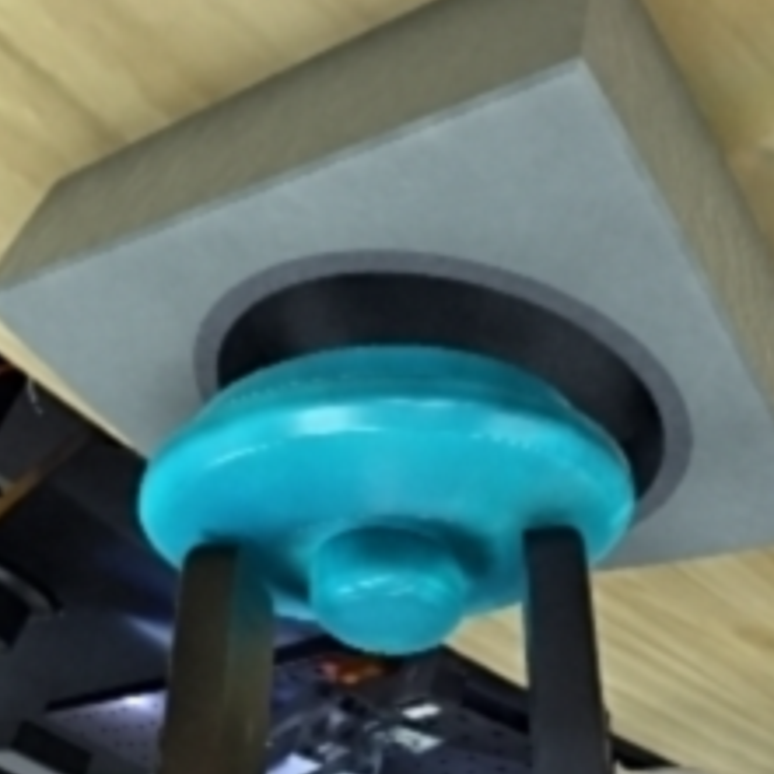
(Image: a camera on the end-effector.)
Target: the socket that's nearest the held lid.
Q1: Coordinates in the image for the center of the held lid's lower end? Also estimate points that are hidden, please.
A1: [384, 458]
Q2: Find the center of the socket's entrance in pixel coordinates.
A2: [432, 431]
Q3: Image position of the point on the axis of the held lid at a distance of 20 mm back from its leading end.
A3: [386, 611]
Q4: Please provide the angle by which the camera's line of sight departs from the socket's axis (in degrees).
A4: 56°
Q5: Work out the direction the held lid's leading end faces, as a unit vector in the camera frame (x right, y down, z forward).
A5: [0.02, -0.66, 0.75]
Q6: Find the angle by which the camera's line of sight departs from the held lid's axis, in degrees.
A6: 60°
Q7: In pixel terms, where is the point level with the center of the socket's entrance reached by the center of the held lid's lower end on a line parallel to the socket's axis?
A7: [398, 414]
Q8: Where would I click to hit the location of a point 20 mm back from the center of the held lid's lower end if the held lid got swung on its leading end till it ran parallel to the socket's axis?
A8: [337, 603]
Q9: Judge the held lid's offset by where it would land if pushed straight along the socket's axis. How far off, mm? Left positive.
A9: 4.7 mm
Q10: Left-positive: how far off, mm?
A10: 4.7 mm
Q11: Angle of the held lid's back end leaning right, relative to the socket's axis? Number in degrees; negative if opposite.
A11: +16
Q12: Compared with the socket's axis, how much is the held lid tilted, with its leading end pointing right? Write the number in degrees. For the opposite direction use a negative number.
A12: -16
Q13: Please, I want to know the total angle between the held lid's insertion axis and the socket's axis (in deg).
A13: 16°
